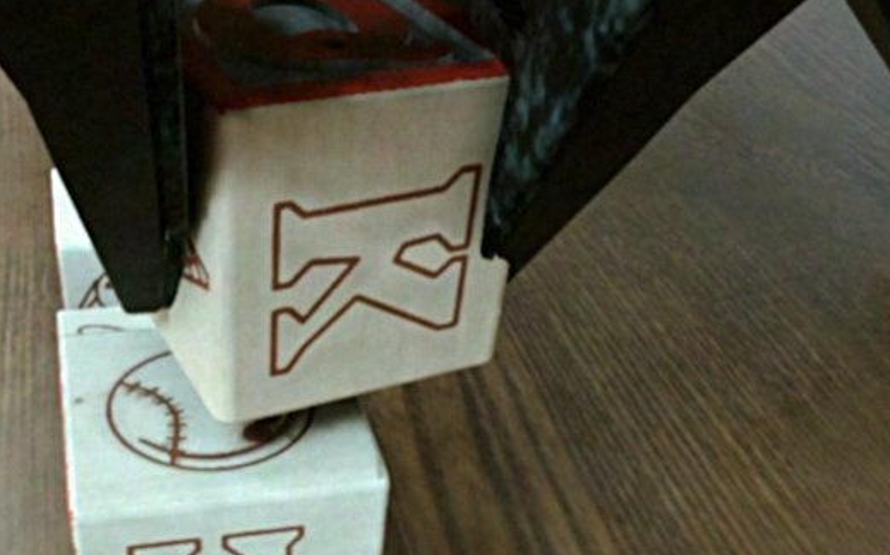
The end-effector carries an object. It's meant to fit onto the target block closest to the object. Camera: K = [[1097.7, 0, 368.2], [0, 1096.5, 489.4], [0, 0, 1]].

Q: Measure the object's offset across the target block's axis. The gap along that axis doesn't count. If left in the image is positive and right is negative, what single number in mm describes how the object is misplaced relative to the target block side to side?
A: -9.0 mm

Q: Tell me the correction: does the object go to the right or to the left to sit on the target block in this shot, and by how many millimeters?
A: To the left, 9.0 millimeters

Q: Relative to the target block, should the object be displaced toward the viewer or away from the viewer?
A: Toward the viewer

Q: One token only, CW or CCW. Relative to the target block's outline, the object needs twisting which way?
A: CW
